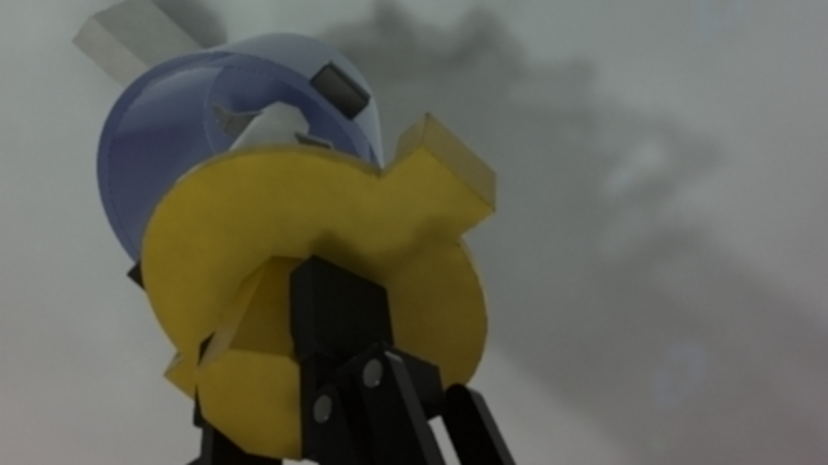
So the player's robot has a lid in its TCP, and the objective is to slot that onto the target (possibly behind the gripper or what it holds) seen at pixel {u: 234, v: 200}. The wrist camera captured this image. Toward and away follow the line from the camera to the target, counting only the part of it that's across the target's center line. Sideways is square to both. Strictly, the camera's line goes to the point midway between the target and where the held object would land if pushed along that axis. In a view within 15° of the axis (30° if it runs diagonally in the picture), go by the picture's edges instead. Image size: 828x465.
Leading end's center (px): (317, 267)
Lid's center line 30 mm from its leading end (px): (276, 378)
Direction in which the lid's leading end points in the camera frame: [0.27, -0.43, 0.86]
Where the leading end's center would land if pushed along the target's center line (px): (324, 249)
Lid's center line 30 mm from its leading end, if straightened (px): (279, 367)

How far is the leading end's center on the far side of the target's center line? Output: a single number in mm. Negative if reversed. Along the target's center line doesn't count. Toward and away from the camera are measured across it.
0.6

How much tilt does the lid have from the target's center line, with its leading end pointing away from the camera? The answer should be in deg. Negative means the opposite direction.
-5
